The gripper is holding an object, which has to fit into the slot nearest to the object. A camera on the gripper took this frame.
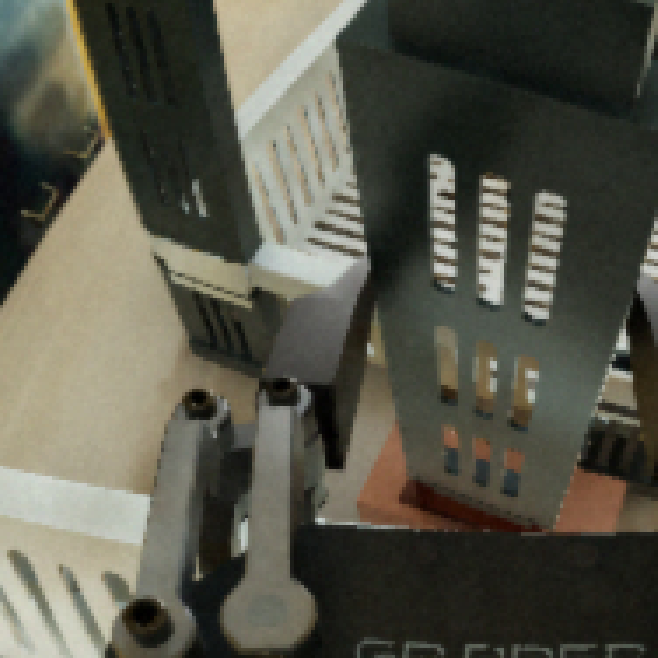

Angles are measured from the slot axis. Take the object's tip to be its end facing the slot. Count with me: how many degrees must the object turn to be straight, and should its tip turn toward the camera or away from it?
10 degrees, toward the camera.
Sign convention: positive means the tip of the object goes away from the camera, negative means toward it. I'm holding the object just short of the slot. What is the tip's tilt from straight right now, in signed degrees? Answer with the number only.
10
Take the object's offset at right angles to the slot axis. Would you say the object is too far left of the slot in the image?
No
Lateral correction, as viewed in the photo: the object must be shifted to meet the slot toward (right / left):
Left
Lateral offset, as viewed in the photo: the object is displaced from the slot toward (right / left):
Right
